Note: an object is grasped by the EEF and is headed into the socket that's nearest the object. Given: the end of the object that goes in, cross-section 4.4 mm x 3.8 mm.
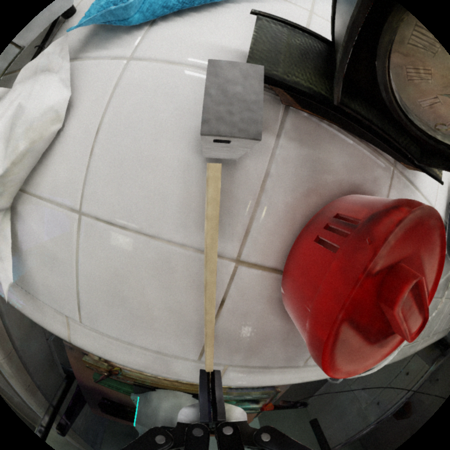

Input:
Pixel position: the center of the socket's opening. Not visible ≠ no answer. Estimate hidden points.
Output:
[222, 141]

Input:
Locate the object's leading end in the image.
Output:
[214, 163]

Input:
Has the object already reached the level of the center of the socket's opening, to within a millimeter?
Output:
No

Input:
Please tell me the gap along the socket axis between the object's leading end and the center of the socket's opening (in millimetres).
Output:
8.0

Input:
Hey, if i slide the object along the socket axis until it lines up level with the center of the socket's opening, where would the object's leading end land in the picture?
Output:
[216, 139]

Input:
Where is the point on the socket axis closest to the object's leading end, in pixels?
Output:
[220, 164]

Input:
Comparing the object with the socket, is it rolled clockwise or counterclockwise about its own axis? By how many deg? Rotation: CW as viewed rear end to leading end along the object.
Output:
Unclear from this view: somewhere between 16.0° clockwise and 18.0° counterclockwise. I'd look again from closer, or from another side.

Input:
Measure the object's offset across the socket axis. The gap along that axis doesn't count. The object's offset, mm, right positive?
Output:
-2.1 mm

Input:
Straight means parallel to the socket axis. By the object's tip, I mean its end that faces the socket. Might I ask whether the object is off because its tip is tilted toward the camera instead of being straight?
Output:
Yes

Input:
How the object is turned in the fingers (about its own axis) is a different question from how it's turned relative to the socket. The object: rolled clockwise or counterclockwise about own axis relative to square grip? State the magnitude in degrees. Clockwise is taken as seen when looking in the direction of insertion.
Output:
Can't tell exactly from this view: somewhere between 28.0° clockwise and 6.0° counterclockwise. A closer look or another angle would help.

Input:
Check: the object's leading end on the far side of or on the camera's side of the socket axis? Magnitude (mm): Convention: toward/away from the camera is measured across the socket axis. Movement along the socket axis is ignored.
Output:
2.5 mm to the camera's side

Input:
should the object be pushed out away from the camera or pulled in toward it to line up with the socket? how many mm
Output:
pushed out away from the camera, 2.5 mm

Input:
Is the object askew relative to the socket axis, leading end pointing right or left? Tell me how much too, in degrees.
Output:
0.9° left
